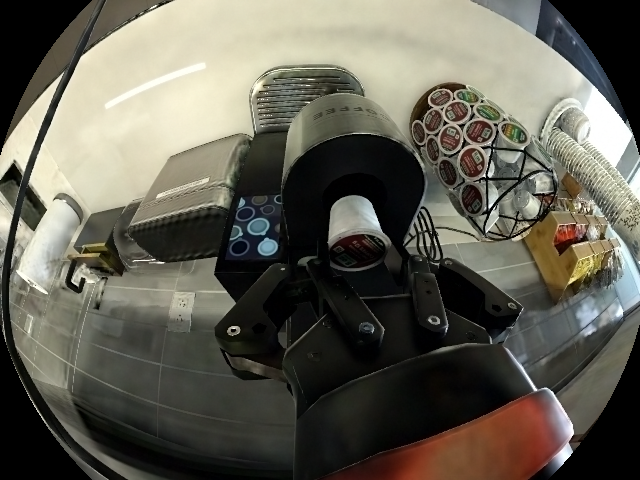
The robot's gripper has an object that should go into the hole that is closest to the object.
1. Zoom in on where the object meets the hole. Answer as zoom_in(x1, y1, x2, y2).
zoom_in(290, 140, 430, 280)
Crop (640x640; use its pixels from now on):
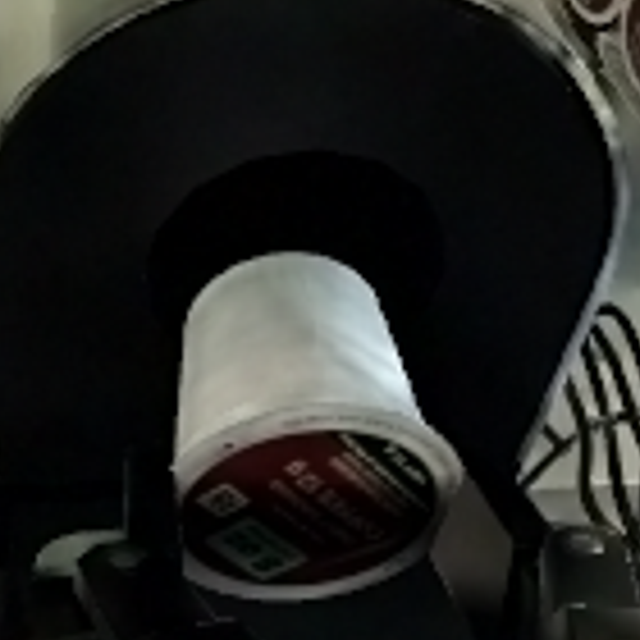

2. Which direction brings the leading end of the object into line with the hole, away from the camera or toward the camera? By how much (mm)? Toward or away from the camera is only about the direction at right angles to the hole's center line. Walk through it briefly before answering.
Leading end at [281, 321], hole at [297, 272]
Gap along the axis ≈ 2.7 mm
Pushed straight in, it lands at [279, 311]
Its miss has a component of 34.1 px away from the camera
Scale that way ≈ 3.8 px/mm
Offset = 34.1 / 3.8 = 9.0 mm
Final answer: Toward, 9.0 mm

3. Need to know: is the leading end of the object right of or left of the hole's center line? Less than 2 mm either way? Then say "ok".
Left

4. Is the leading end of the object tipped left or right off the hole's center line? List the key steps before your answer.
Leading end at [281, 321]
30 mm back along its center line: [298, 443]
If it were straight, that would be at [306, 449]
The difference has a component of 6.0 px left
At about 5.95 px/mm, that's 6.0 / 5.95 = 1.0 mm
Its back end leans asin(1.0 / 30) = 2° that way, so its leading end points right
Final answer: Right

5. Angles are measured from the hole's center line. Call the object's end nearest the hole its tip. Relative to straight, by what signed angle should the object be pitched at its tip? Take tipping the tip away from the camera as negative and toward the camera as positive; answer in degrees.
+4°

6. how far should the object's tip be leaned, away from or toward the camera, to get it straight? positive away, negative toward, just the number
-4°
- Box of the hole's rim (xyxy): [144, 150, 445, 373]
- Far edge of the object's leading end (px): [295, 385]
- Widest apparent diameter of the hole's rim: 305 px
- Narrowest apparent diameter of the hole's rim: 219 px
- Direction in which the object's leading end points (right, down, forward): [0.00, -0.77, 0.64]
